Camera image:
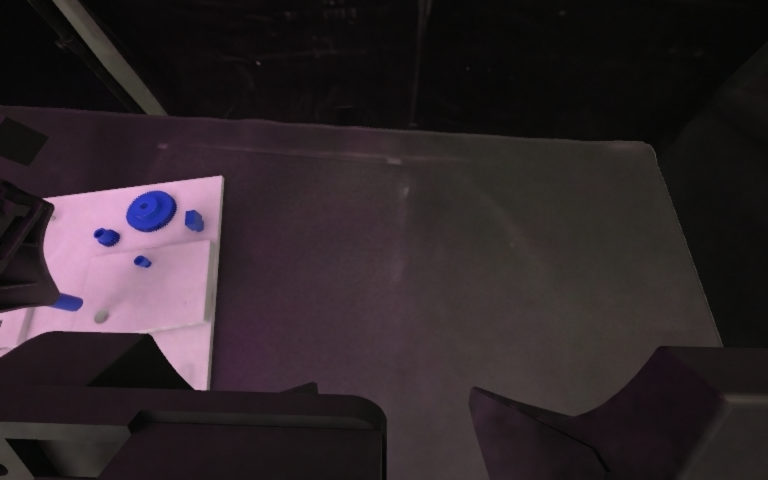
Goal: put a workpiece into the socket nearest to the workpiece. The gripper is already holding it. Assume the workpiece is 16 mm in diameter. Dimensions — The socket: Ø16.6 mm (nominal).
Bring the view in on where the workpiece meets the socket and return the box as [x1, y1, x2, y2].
[40, 250, 140, 350]
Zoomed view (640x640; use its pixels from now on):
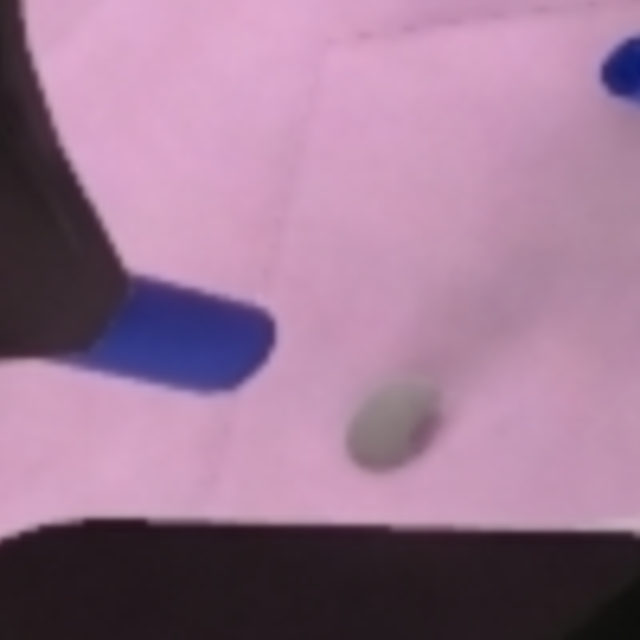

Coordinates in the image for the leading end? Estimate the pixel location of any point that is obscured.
[227, 349]

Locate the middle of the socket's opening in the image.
[394, 423]

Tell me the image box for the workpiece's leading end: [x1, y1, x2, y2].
[175, 303, 279, 395]

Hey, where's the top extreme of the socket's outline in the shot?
[420, 377]

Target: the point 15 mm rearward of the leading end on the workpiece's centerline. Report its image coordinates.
[148, 330]

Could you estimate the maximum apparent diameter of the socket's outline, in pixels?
111

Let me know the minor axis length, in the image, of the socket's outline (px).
76

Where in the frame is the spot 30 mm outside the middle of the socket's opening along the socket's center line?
[244, 391]

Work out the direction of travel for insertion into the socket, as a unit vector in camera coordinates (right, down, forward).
[0.01, 0.41, 0.91]

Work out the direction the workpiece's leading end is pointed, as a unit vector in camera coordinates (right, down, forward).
[-0.05, 0.40, 0.92]

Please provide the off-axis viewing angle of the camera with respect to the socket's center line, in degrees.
43

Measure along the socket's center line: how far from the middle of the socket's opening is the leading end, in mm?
29 mm

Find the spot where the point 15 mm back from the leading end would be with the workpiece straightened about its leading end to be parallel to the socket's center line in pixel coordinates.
[143, 329]

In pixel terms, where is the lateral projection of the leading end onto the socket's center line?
[251, 393]

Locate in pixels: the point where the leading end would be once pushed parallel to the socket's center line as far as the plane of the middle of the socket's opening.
[371, 382]

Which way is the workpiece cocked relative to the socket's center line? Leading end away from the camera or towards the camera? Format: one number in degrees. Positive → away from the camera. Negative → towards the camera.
+3

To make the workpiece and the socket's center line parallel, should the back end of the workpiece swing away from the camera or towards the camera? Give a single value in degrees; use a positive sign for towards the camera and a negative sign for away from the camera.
-3

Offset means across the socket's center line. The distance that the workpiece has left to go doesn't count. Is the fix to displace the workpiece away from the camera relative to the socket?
No

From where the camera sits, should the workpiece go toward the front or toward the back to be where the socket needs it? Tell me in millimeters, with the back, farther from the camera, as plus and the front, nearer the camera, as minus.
-9 mm
